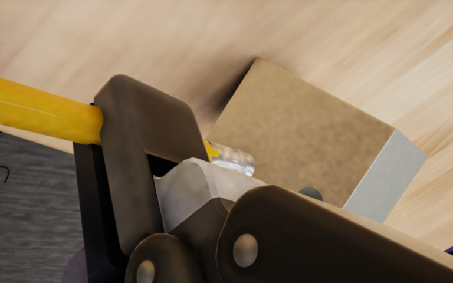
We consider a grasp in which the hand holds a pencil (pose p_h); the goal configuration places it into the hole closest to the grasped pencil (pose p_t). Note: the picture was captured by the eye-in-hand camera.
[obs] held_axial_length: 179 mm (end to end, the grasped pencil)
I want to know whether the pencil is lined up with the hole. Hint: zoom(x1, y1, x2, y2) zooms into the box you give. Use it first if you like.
zoom(220, 120, 360, 260)
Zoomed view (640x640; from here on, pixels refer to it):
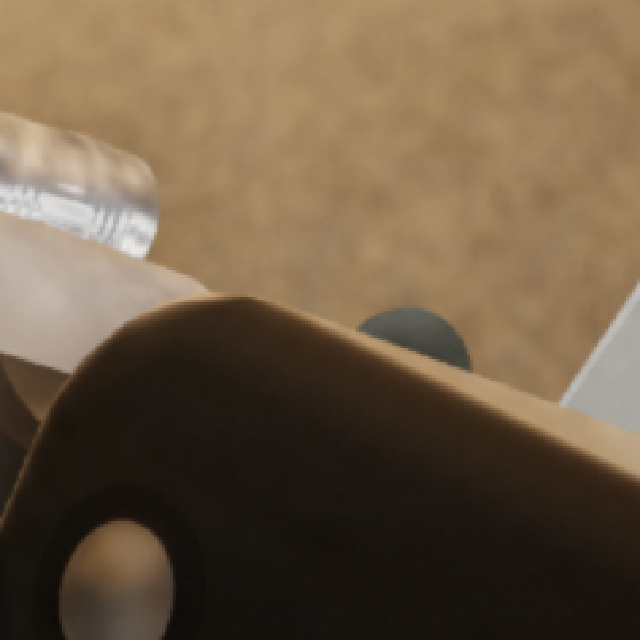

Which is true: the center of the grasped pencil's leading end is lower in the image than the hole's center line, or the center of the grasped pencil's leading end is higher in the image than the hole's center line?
Higher

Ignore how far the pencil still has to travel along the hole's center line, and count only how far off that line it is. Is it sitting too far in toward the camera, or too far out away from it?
Too far out away from it

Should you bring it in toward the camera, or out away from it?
In toward the camera

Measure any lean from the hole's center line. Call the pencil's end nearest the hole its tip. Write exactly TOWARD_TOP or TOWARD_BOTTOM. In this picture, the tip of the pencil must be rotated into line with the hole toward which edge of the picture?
TOWARD_BOTTOM

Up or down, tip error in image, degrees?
Up 7°

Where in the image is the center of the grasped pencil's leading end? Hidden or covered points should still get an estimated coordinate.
[108, 217]

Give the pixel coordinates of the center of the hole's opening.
[397, 386]

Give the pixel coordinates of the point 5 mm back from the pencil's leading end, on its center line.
[50, 201]

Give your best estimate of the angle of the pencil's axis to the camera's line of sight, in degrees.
41

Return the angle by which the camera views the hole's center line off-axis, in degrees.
34

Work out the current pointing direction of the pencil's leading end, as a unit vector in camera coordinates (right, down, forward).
[0.66, 0.21, 0.73]

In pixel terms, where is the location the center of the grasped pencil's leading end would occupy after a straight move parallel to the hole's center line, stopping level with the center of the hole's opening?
[380, 350]

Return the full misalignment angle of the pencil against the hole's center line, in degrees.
7
